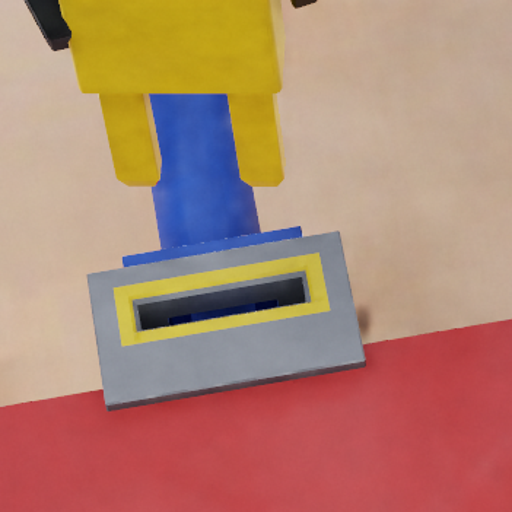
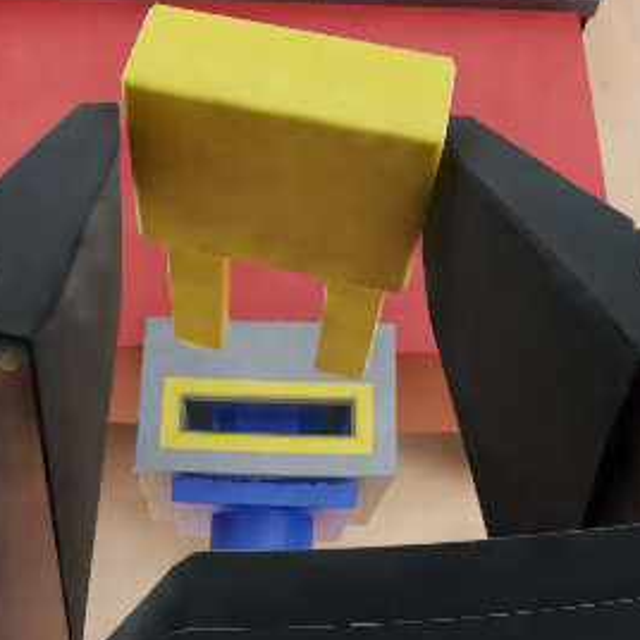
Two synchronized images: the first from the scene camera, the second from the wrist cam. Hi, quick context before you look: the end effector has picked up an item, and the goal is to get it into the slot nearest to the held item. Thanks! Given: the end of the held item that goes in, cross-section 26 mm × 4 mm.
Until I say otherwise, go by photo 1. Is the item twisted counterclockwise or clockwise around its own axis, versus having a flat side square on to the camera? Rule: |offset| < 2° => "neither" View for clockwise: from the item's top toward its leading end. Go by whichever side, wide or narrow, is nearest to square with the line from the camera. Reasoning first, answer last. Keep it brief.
Across its leading end, its midline runs from (124, 182) to (282, 182)
Square to the camera, that would run from (125, 196) to (281, 169)
So it's rolled about 12° clockwise
Answer: Clockwise

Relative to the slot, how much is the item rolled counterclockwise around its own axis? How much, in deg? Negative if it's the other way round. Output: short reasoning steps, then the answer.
Across its leading end, its midline runs from (124, 182) to (282, 182)
Matched to the slot, that would run from (125, 196) to (281, 169)
So it's rolled about 12° clockwise
Answer: -12

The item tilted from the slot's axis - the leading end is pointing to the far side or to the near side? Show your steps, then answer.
Leading end at (203, 182)
30 mm back along its center line: (184, 76)
If it were straight, that would be at (182, 57)
The difference has a component of 19.1 px to the near side
At about 5.12 px/mm, that's 19.1 / 5.12 = 3.7 mm
Its top leans asin(3.7 / 30) = 7° that way, so its leading end points to the far side
Answer: Far side

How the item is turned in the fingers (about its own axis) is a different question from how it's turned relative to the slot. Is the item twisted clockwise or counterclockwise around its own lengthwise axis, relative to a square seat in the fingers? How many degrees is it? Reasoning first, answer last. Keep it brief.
Across its leading end, its midline runs from (124, 182) to (282, 182)
Square in the fingers, that would run from (126, 200) to (280, 165)
So it's rolled about 15° clockwise
Answer: Clockwise, 15°
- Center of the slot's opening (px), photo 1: (221, 299)
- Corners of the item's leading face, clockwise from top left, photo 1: (125, 175), (282, 175), (281, 189), (124, 189)
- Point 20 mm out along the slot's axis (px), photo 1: (208, 223)
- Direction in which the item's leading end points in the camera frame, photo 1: [0.07, 0.49, 0.87]
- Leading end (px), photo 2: (270, 359)
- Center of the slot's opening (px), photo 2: (267, 416)
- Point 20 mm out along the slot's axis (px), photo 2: (270, 379)
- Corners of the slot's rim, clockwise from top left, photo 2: (181, 393), (355, 398), (355, 437), (178, 432)
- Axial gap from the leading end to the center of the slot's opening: 30.0 mm
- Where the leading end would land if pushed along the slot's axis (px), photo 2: (265, 417)
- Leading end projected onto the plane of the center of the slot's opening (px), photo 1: (222, 297)
